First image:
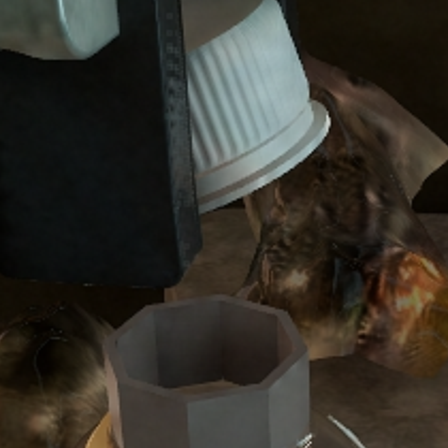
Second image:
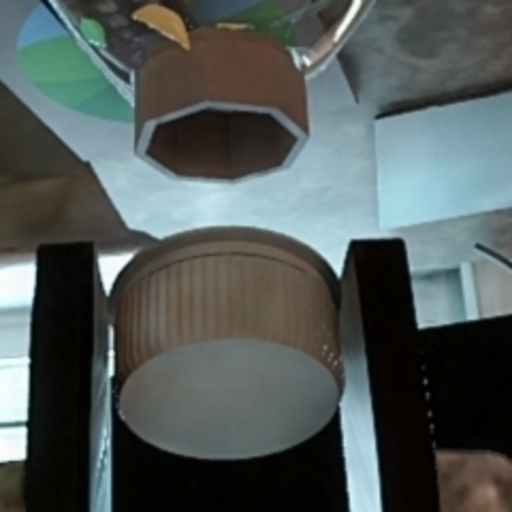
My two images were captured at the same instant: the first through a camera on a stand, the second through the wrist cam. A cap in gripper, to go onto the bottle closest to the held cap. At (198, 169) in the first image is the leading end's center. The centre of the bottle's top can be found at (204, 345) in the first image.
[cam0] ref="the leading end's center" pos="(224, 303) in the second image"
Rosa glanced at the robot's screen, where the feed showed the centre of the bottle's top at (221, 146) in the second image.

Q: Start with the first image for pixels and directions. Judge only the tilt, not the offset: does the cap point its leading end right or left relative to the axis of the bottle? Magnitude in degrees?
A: 18° right
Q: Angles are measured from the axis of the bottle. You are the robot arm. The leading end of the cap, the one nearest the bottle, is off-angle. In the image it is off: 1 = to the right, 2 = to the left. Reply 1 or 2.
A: 1
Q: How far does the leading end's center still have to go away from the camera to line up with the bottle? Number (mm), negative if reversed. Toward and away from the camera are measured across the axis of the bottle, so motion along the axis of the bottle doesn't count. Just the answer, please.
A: 0.4
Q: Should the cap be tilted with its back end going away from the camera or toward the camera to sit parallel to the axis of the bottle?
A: toward
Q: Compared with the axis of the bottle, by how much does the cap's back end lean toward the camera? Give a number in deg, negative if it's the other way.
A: -7
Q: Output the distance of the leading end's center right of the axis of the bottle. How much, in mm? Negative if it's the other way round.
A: 0.5
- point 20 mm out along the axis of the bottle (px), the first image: (195, 192)
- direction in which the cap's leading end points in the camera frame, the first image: [0.35, 0.84, 0.42]
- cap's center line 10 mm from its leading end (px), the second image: (227, 366)
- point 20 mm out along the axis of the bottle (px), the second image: (225, 280)
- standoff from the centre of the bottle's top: 22.9 mm
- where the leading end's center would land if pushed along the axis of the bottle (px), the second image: (219, 148)
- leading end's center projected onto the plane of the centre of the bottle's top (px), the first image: (209, 346)
